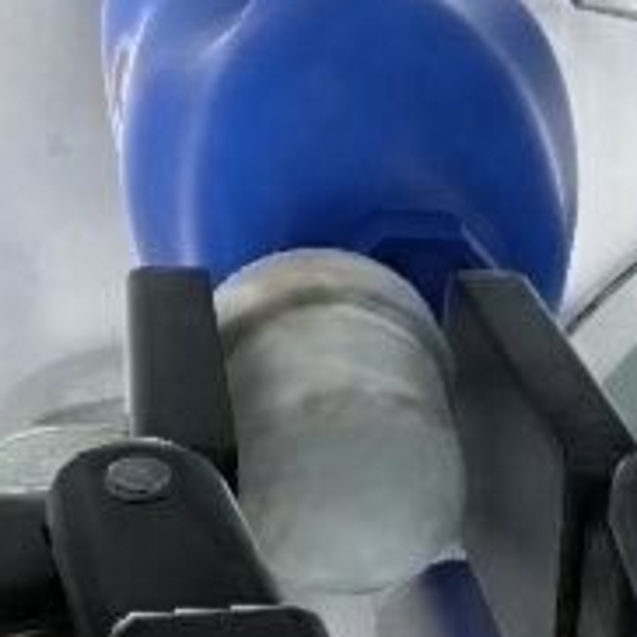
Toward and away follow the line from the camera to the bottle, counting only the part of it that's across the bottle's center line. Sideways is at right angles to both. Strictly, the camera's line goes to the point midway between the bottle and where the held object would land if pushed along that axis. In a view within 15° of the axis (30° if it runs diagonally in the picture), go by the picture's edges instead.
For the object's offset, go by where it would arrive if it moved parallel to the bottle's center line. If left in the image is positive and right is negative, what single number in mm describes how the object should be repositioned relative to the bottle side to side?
-10.7 mm

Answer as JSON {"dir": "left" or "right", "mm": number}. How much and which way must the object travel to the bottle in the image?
{"dir": "right", "mm": 10.7}
